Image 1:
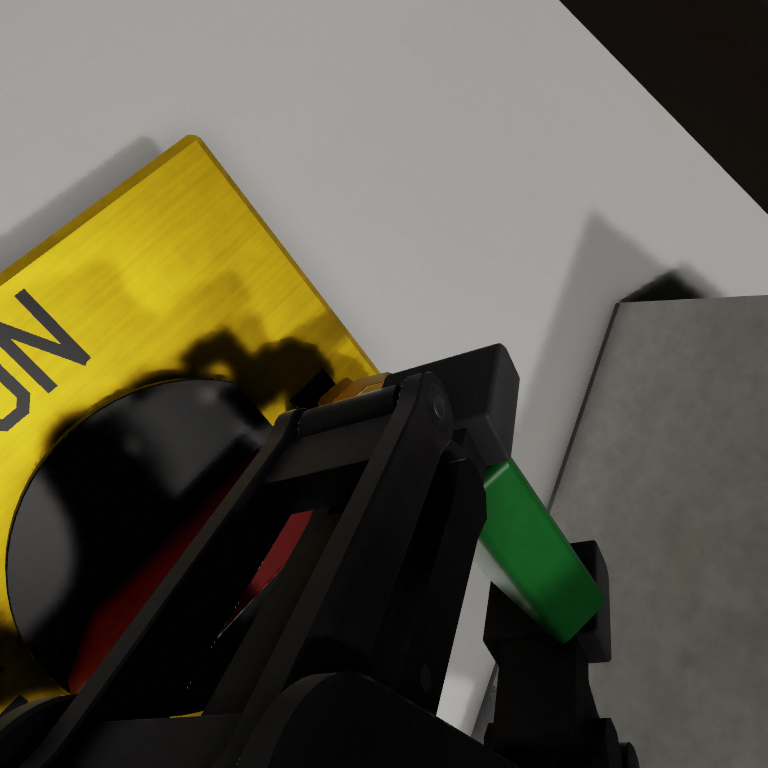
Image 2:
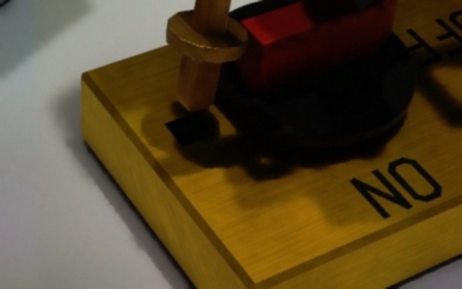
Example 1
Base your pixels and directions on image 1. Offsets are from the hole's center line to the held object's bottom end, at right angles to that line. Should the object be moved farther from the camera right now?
Yes
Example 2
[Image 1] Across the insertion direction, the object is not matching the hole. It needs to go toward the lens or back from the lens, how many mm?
Back from the lens, 1 mm.
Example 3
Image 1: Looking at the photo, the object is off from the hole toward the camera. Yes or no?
Yes
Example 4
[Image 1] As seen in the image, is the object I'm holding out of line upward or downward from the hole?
upward
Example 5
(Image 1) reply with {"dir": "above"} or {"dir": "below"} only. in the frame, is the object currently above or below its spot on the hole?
{"dir": "above"}
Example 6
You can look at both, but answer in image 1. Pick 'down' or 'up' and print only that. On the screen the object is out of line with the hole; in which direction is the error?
up
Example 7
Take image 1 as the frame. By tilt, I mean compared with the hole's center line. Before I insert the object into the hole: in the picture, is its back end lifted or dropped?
Dropped
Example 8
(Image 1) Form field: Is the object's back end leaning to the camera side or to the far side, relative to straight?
The back end leans 2° to the camera side.
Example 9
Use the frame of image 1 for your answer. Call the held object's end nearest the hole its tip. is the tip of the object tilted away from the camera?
yes
